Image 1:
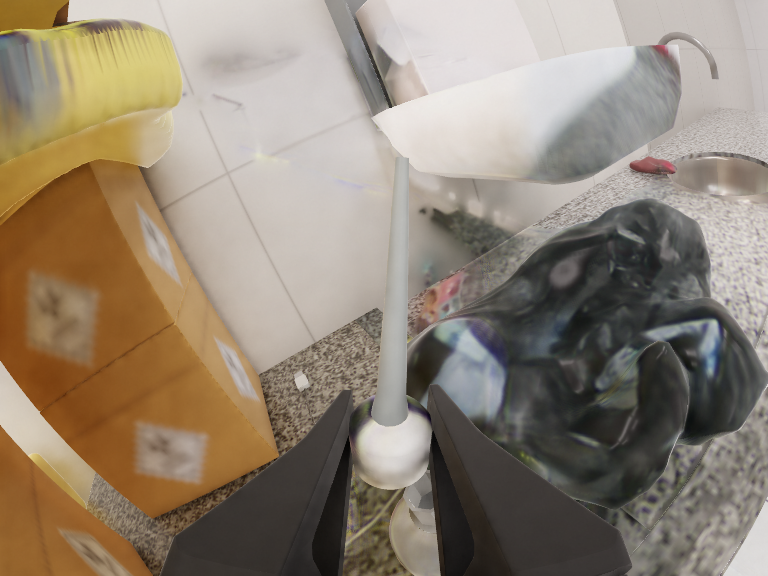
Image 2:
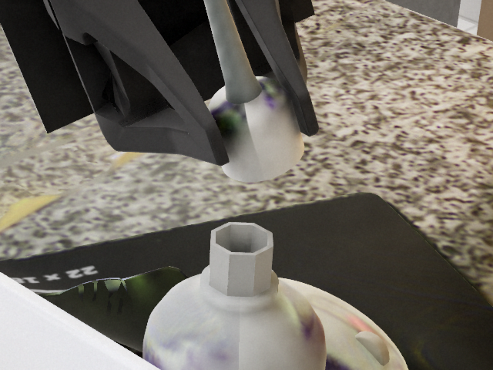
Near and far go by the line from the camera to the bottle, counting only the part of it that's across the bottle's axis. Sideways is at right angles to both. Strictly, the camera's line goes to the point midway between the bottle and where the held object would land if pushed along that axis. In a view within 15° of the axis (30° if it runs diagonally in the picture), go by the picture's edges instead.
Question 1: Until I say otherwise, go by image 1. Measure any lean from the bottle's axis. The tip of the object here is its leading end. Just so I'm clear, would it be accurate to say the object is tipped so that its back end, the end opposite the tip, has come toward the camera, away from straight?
Yes

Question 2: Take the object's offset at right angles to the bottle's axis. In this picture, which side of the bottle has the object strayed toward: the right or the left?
It has strayed toward the left.

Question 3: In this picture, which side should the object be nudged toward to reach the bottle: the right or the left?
It should be nudged toward the right.

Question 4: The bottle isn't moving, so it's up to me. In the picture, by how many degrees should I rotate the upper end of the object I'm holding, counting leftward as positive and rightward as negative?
17°

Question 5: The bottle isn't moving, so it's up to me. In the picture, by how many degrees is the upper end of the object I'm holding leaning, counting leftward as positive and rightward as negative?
-17°

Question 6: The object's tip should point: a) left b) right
b
